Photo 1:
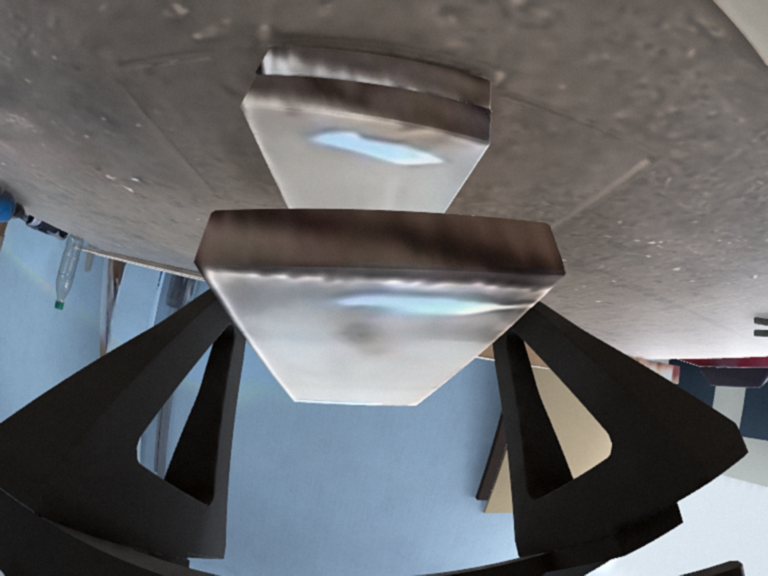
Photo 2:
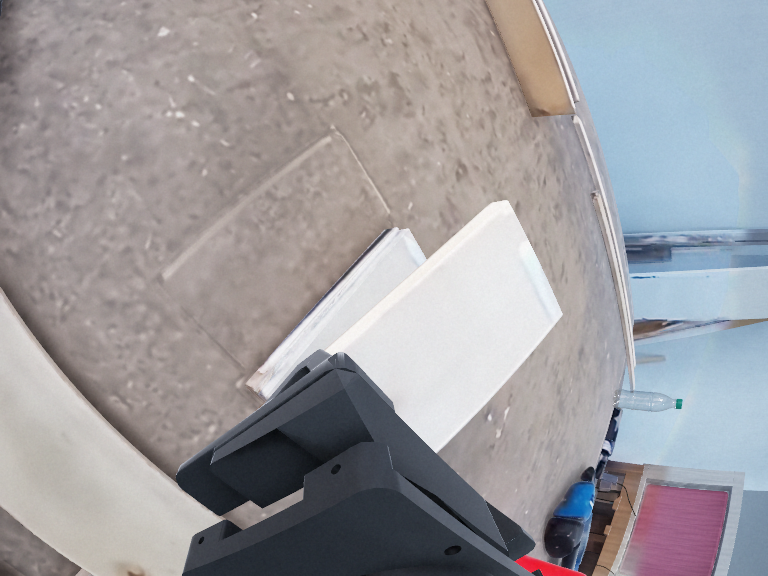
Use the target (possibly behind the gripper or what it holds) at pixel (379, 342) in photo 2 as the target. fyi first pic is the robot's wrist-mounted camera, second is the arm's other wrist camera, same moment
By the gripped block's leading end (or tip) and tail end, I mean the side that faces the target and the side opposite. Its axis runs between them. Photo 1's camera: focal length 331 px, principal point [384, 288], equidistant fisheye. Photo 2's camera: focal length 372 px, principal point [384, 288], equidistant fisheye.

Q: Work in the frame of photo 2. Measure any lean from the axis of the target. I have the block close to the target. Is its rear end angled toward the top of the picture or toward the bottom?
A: Bottom

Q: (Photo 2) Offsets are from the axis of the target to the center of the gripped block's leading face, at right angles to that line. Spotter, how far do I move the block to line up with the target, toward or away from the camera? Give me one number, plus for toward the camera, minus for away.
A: -22.4 mm

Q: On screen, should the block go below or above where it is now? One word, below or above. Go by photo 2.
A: above

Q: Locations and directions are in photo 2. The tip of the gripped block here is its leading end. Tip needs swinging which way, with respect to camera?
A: Toward the camera.

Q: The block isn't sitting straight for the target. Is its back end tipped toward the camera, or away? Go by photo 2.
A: Toward
